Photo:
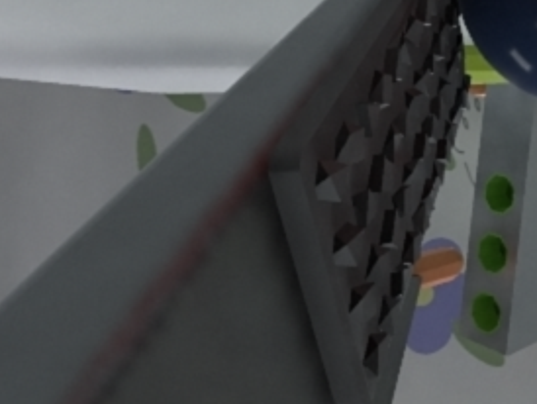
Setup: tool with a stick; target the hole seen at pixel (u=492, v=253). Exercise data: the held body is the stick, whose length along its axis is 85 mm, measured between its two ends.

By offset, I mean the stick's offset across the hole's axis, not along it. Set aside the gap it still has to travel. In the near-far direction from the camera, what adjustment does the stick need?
Move it nearer the camera.
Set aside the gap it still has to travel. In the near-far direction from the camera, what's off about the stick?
It's too far from the camera.
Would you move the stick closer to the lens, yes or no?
Yes
